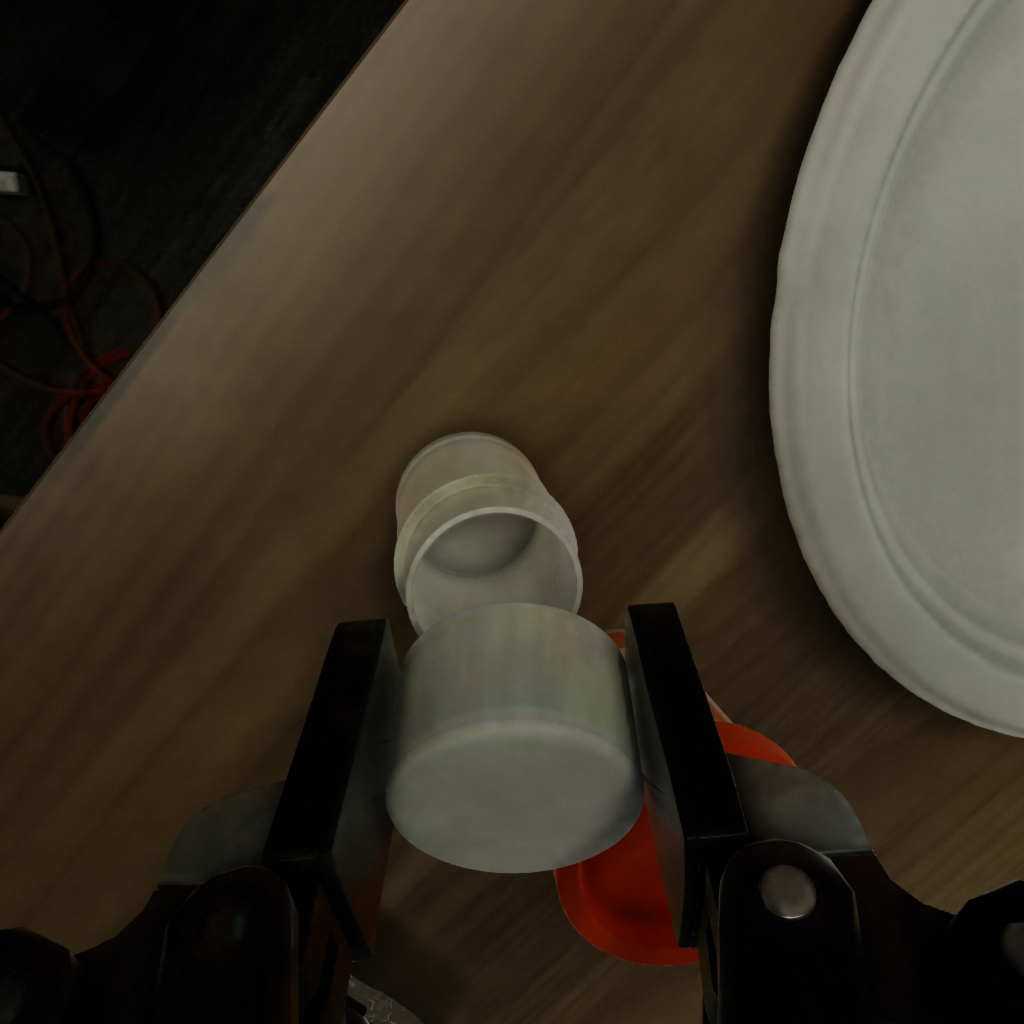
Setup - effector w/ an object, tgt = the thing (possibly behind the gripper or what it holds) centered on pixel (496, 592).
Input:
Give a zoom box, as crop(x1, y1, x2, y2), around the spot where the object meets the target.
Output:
crop(300, 380, 830, 910)
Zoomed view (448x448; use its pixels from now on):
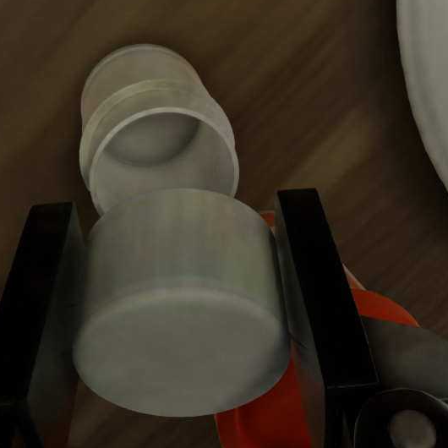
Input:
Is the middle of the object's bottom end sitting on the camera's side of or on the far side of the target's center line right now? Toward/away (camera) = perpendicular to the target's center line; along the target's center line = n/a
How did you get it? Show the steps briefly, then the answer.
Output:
Leading end at (180,256), target at (166,179)
Gap along the axis ≈ 19.0 mm
Pushed straight on, it lands at (165,205)
Its miss has a component of 24.2 px away from the camera
Scale that way ≈ 4.55 px/mm
Offset = 24.2 / 4.55 = 5.3 mm
So: Far side
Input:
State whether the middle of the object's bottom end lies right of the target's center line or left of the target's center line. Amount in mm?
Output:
1.6 mm left
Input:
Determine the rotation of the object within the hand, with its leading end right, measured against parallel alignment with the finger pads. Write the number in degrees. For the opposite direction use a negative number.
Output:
0
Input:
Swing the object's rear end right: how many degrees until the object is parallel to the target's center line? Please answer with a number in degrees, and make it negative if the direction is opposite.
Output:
12
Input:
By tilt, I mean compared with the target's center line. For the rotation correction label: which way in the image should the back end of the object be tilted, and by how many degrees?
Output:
Right, 12°
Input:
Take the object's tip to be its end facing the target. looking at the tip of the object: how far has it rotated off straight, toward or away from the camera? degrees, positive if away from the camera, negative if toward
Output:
-16°
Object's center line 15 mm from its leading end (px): (181,334)
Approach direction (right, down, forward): [-0.16, -0.32, 0.93]
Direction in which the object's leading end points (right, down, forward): [-0.01, -0.61, 0.79]
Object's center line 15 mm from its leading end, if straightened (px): (196,311)
